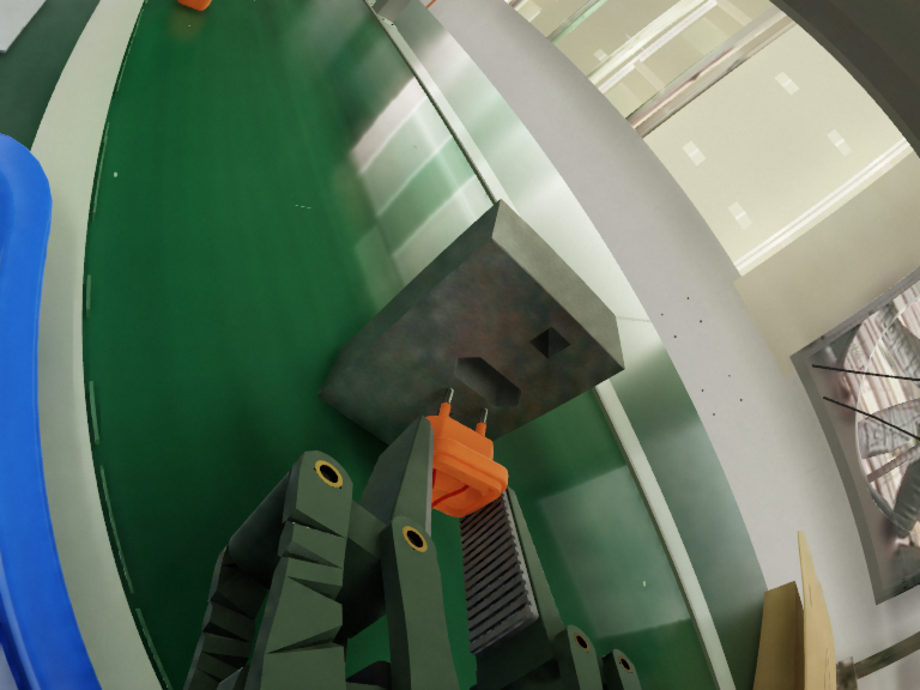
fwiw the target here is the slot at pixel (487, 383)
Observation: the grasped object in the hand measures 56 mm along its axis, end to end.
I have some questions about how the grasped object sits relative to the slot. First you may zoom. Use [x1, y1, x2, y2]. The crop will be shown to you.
[300, 270, 580, 550]
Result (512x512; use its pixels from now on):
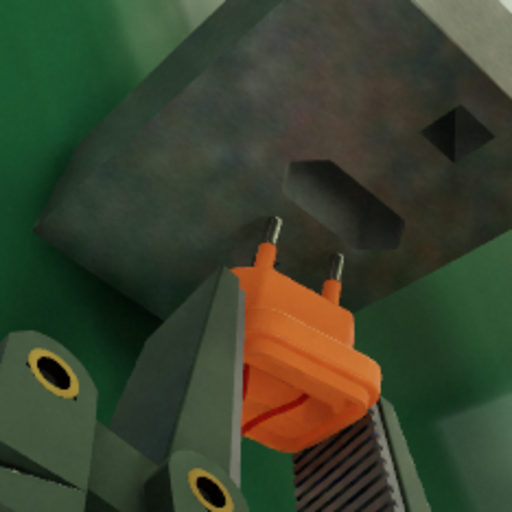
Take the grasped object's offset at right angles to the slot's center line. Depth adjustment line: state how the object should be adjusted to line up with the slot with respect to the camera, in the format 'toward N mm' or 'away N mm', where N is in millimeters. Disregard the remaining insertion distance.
toward 10.2 mm
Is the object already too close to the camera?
No
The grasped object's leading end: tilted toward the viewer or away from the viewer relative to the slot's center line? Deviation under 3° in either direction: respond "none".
none
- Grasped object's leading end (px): (306, 238)
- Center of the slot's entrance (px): (344, 207)
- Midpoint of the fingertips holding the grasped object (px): (271, 383)
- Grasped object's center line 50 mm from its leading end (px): (269, 424)
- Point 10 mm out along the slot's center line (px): (338, 240)
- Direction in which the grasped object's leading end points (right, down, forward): [0.15, -0.62, 0.77]
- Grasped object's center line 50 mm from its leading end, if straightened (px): (266, 426)
